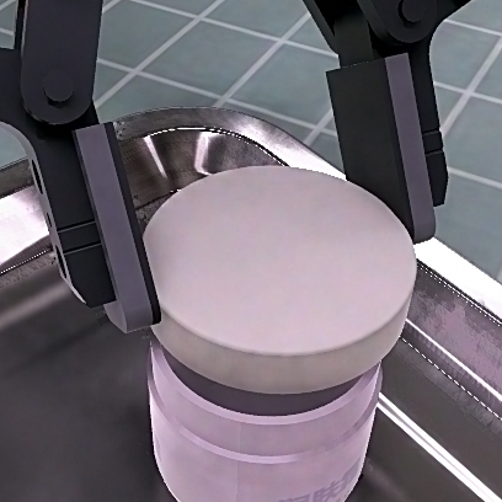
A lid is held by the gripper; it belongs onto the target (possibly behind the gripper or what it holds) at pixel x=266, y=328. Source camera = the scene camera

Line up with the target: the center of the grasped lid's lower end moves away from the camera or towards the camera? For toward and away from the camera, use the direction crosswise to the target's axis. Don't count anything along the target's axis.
towards

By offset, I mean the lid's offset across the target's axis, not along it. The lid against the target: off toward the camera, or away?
away

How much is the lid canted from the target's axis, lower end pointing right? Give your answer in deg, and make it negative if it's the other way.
0

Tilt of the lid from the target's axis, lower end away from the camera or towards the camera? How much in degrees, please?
towards, 1 degree
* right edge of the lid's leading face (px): [407, 299]
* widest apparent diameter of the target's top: 234 px
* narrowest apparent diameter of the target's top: 175 px
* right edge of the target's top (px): [384, 337]
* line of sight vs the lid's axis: 45 degrees
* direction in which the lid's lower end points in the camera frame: [0.00, 0.70, 0.71]
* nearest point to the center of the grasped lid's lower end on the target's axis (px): [266, 324]
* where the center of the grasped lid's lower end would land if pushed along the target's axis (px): [274, 294]
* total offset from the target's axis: 9.4 mm
